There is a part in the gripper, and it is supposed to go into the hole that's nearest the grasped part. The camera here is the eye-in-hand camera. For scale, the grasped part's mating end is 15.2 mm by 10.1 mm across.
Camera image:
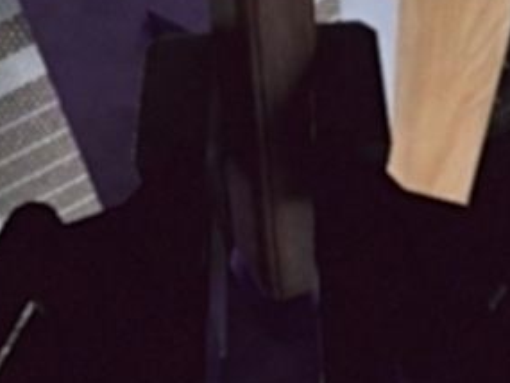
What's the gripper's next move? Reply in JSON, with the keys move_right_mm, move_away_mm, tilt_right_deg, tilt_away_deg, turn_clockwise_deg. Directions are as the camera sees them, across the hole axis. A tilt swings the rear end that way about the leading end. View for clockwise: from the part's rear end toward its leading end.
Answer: {"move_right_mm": 1.6, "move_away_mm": 0.3, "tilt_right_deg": 1, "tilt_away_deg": -22, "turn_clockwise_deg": 0}
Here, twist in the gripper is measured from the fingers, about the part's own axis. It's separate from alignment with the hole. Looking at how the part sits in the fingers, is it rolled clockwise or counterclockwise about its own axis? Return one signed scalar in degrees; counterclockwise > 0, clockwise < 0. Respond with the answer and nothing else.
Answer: 24
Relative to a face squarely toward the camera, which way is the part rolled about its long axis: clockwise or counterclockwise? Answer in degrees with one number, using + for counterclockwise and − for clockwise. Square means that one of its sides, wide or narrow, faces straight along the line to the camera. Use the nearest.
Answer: 21
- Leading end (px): (278, 275)
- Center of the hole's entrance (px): (289, 279)
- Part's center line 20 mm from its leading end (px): (271, 168)
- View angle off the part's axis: 48°
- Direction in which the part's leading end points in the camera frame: [0.07, 0.78, 0.62]
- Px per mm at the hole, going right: 6.3
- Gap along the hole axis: 2.5 mm
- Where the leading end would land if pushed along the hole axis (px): (279, 282)
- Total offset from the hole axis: 1.6 mm
